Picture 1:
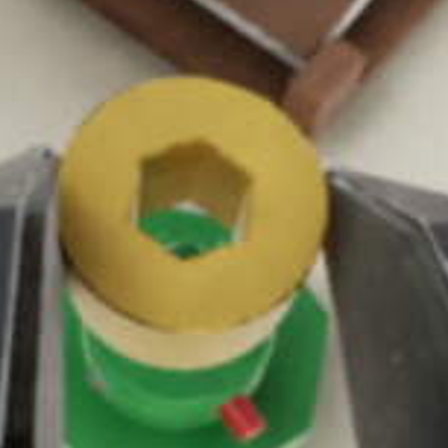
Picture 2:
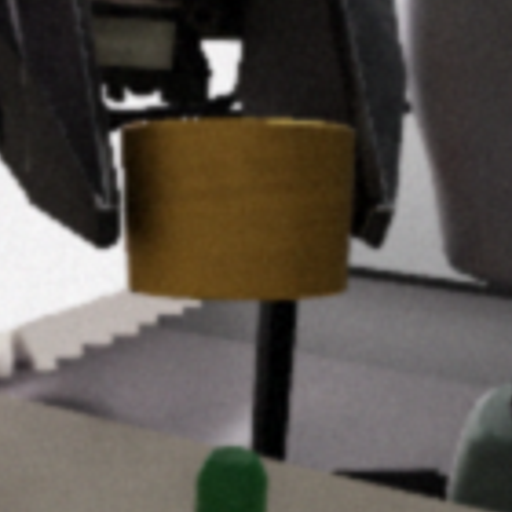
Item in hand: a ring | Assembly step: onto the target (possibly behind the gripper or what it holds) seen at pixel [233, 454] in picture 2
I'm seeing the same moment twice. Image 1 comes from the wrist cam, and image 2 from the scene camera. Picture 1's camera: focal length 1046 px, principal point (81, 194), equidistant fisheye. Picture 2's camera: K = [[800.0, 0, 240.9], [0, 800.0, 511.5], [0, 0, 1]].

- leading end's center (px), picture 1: (181, 253)
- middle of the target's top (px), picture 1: (185, 264)
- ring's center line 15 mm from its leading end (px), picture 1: (190, 205)
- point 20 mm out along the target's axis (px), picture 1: (194, 188)
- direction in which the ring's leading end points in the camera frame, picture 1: [0.03, 0.36, 0.93]
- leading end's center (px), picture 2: (237, 288)
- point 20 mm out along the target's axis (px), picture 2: (241, 287)
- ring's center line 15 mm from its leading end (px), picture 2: (237, 149)
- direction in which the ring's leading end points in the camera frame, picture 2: [-0.01, 0.93, 0.36]
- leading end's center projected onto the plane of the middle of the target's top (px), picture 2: (230, 431)
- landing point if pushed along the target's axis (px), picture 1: (174, 316)
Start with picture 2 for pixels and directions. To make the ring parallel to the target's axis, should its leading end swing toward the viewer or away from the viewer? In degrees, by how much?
away, 7.1 degrees
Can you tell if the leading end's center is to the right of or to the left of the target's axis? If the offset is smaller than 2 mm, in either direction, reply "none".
none
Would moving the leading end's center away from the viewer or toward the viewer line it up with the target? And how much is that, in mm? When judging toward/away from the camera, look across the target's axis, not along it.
toward, 7 mm
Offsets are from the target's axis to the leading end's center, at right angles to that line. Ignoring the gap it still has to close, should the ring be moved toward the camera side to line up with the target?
Yes
